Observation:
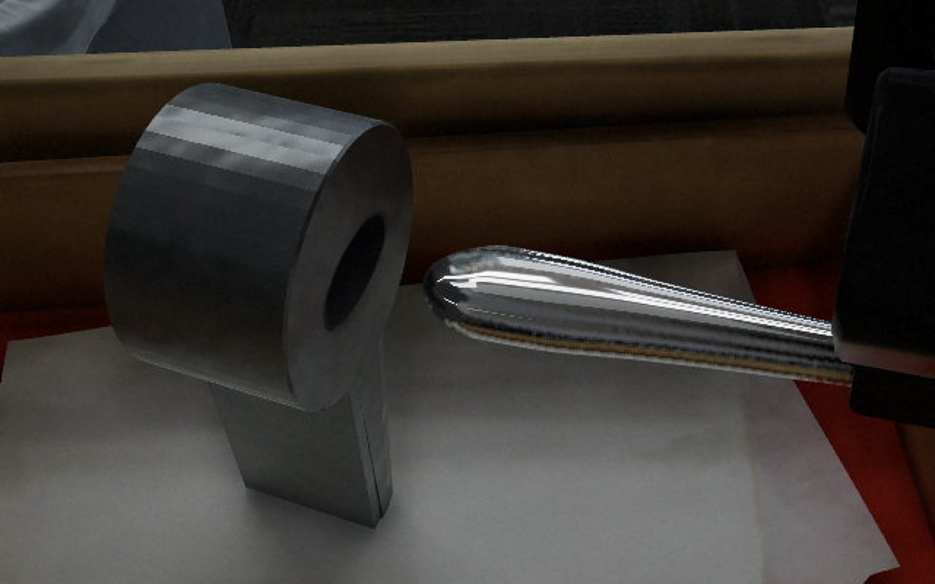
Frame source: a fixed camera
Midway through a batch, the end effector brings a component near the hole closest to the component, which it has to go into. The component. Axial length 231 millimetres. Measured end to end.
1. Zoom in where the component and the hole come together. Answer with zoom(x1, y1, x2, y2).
zoom(260, 0, 820, 560)
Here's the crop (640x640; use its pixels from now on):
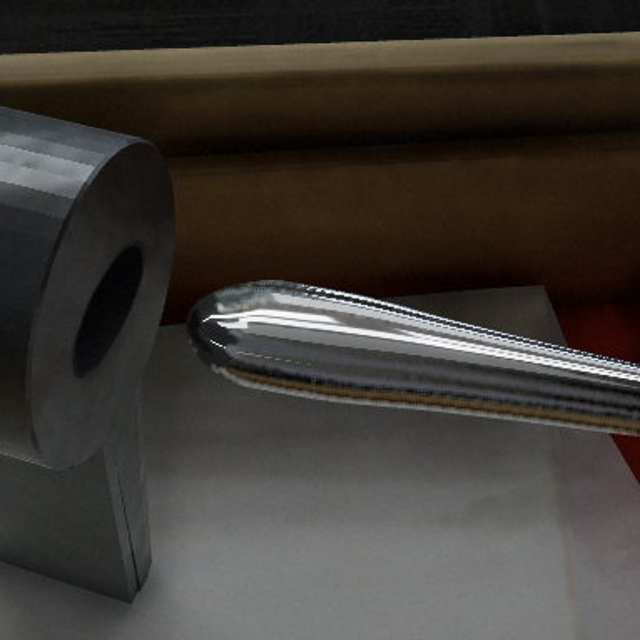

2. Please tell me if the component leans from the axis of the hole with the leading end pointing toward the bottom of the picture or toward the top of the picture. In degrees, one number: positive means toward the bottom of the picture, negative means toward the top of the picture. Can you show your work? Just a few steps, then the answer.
Leading end at (189, 318)
50 mm back along its center line: (490, 378)
If it were straight, that would be at (488, 397)
The difference has a component of 18.7 px toward the top of the picture
At about 6.5 px/mm, that's 18.7 / 6.5 = 2.9 mm
Its tail end leans asin(2.9 / 50) = 3° that way, so its leading end points toward the bottom of the picture
Answer: 3

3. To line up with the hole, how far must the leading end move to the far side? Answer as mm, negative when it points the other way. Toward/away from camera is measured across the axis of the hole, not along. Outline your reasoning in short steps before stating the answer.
Leading end at (189, 318), hole at (110, 307)
Gap along the axis ≈ 12.2 mm
Pushed straight in, it lands at (121, 300)
Its miss has a component of 9.4 px to the far side
Scale that way ≈ 2.1 px/mm
Offset = 9.4 / 2.1 = 4.5 mm
Answer: -4.5

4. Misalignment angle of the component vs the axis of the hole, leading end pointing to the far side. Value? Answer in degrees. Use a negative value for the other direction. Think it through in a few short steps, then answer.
If it were straight, the component would be seen about 73° from end-on
It's seen about 69° from end-on
Its tail end leans 73 - 69 = 4° to the near side, so its leading end points to the far side
Answer: 4

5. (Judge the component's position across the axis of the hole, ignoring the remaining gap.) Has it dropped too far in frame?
No

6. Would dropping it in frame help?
Yes
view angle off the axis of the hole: 70°
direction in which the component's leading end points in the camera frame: [-0.93, -0.19, 0.32]
